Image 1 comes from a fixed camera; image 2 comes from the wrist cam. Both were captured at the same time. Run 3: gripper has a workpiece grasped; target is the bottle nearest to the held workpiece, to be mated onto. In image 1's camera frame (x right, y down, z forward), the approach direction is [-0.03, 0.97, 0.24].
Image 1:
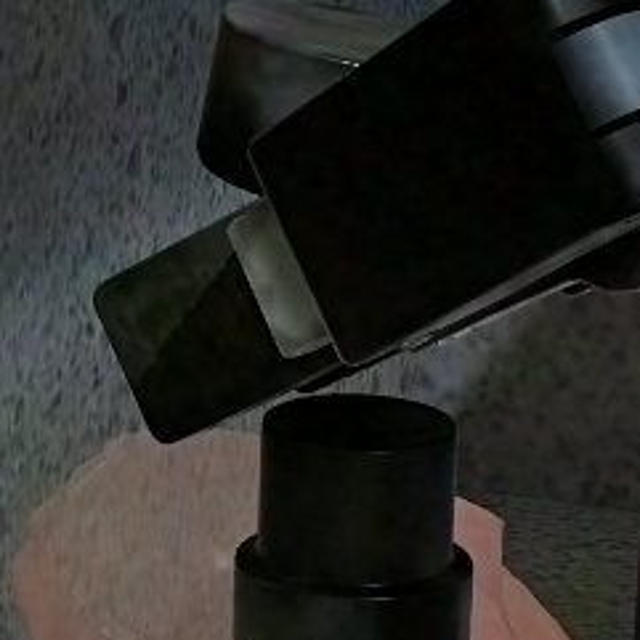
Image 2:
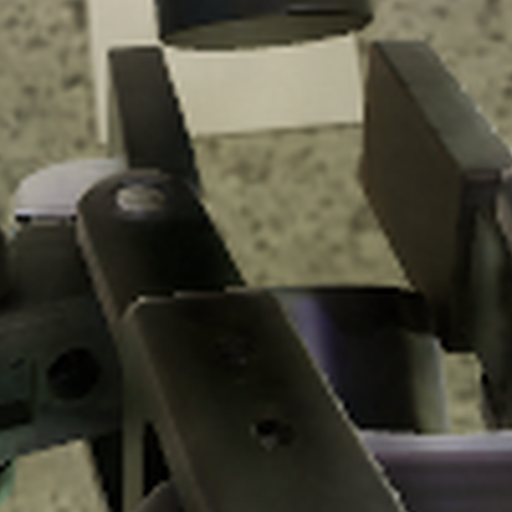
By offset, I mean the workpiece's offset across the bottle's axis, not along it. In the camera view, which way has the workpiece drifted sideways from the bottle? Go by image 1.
To the left
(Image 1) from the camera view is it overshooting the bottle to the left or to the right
to the left
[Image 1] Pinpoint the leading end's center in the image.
(313, 179)
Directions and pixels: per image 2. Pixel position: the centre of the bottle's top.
(265, 34)
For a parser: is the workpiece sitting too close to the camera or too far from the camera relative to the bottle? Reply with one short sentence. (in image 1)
It is too far from the camera.
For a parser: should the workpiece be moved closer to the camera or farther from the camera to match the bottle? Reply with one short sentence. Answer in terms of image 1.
It should be moved closer to the camera.
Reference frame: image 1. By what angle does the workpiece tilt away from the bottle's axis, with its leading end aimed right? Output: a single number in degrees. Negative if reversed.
-9
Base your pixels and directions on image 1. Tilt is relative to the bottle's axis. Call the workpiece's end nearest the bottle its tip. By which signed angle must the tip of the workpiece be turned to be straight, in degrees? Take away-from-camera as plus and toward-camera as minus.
-2°
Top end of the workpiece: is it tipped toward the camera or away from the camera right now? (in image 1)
toward
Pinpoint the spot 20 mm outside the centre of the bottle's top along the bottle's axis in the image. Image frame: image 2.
(284, 212)
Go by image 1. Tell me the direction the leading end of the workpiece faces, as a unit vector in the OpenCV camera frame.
[-0.19, 0.94, 0.28]
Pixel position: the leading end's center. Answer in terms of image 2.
(295, 302)
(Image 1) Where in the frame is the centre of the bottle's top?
(360, 420)
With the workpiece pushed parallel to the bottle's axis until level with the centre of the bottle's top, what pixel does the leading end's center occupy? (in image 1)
(304, 412)
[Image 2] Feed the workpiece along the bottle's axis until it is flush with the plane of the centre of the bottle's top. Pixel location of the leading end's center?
(267, 43)
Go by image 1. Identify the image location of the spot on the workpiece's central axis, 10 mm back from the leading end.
(329, 102)
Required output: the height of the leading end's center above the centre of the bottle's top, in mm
30.0
